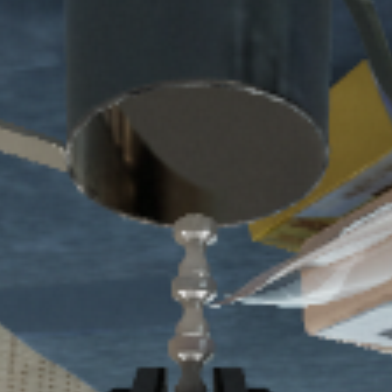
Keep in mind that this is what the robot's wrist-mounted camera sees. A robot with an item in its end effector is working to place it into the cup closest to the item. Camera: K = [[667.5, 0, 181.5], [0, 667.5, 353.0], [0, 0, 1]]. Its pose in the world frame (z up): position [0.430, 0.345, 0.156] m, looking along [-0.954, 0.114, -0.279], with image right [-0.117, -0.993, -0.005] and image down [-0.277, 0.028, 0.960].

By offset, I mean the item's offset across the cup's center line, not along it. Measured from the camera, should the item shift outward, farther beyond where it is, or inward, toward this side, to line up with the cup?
Inward
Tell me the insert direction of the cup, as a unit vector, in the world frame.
[0.00, 0.00, -1.00]
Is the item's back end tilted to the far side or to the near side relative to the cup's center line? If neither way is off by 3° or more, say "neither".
neither
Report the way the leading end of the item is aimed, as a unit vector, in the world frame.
[0.00, -0.03, -1.00]
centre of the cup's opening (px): [196, 169]
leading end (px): [195, 223]
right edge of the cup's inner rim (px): [323, 168]
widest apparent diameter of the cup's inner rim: 254 px
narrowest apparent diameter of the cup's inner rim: 140 px
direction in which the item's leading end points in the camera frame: [0.03, -0.96, 0.27]
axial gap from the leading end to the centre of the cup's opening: 9 mm
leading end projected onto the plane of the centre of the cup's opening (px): [195, 192]
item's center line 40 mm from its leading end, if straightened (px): [196, 371]
